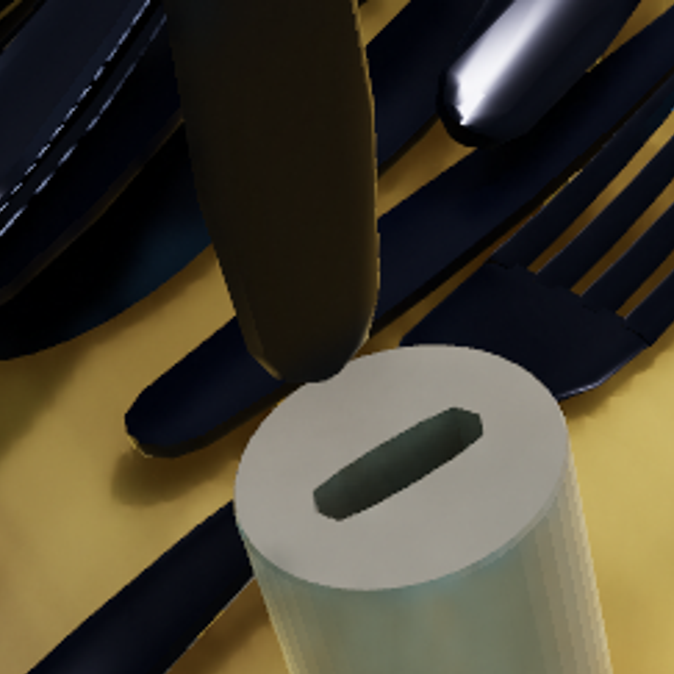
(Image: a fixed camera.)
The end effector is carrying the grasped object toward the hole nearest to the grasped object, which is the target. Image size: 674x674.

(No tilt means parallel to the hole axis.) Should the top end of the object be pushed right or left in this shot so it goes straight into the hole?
Left.

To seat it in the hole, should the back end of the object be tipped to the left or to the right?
left

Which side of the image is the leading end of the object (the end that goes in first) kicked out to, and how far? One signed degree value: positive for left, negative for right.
3.4°

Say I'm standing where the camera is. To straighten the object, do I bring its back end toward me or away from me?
Away

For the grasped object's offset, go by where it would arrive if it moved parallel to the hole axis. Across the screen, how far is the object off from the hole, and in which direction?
3.5 mm to the left

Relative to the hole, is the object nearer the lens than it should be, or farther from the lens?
Nearer

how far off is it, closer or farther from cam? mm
closer, 1.6 mm
